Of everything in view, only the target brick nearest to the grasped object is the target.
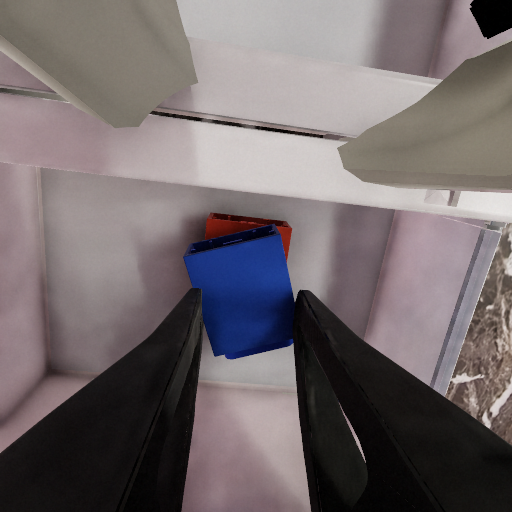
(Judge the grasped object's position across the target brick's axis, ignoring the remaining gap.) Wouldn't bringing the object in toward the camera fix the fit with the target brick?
Yes

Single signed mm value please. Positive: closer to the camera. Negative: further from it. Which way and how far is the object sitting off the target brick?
-2.8

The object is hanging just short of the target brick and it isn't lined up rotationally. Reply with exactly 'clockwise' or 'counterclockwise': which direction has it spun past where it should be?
counterclockwise

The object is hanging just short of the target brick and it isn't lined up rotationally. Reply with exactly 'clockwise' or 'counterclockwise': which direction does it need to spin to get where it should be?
clockwise

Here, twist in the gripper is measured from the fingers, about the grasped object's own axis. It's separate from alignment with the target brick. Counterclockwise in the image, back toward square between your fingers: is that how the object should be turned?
No

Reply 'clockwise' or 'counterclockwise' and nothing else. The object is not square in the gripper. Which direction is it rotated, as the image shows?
counterclockwise

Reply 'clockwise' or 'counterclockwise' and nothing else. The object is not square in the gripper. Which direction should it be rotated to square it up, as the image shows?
clockwise
